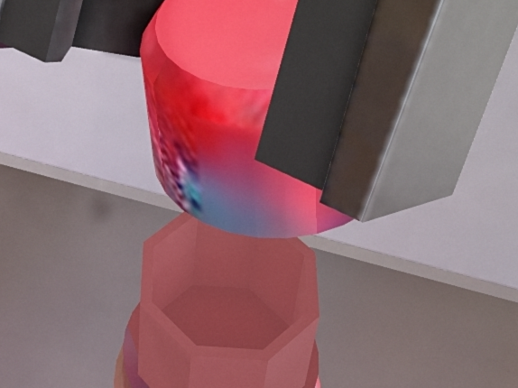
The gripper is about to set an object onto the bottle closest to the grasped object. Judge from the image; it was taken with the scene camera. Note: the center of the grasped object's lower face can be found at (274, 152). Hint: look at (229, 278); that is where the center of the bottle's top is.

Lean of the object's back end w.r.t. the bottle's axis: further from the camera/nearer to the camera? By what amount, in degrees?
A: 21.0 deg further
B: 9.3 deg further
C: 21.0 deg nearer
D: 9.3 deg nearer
B
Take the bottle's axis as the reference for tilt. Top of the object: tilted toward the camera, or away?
Away
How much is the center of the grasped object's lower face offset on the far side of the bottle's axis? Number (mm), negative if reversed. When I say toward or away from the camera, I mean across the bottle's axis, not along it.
6.2
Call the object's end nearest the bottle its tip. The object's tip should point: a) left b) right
a
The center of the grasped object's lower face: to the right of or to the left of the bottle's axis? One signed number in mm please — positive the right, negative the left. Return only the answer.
3.5
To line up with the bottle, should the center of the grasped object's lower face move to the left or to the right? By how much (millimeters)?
3.5 mm left
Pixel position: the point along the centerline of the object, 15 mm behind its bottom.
(269, 51)
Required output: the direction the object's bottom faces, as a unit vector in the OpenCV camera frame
[0.12, 0.84, 0.52]
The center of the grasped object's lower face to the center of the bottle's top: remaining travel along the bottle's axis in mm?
18.5 mm
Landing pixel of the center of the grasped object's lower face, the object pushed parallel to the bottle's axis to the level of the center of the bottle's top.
(261, 241)
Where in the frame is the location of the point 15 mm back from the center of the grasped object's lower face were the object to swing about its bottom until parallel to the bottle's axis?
(286, 67)
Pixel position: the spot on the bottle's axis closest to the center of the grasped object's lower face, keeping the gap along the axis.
(239, 189)
